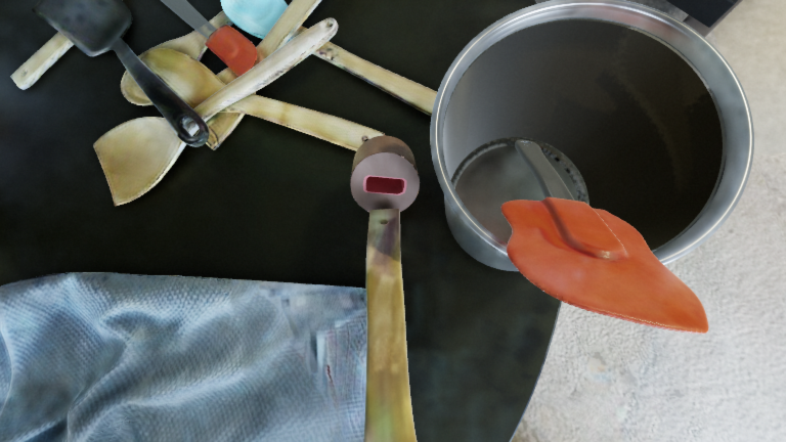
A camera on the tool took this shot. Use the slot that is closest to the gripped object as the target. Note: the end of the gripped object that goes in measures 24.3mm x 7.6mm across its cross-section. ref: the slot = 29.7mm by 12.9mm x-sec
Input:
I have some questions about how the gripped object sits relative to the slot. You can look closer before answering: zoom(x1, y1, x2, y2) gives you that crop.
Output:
zoom(290, 150, 460, 320)
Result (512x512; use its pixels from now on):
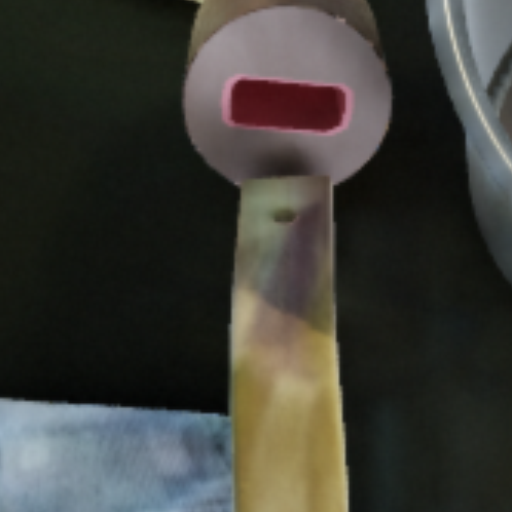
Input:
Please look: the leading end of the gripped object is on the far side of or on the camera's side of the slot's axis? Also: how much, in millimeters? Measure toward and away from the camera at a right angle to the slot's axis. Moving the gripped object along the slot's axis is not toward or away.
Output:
20 mm to the far side
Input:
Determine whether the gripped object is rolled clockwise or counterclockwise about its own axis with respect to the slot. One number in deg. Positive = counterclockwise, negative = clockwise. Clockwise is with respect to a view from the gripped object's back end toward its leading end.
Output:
+10
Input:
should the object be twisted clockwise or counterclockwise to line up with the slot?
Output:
clockwise
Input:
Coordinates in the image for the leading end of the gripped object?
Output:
[286, 184]
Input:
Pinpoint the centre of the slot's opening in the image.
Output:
[287, 106]
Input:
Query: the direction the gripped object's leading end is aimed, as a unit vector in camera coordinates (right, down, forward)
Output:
[-0.03, -0.51, 0.86]
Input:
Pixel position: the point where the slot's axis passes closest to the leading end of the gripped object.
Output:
[287, 114]
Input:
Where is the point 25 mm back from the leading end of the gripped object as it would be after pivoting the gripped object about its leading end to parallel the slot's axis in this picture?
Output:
[288, 236]
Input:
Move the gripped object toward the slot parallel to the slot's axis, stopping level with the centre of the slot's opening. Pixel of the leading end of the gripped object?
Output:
[286, 175]
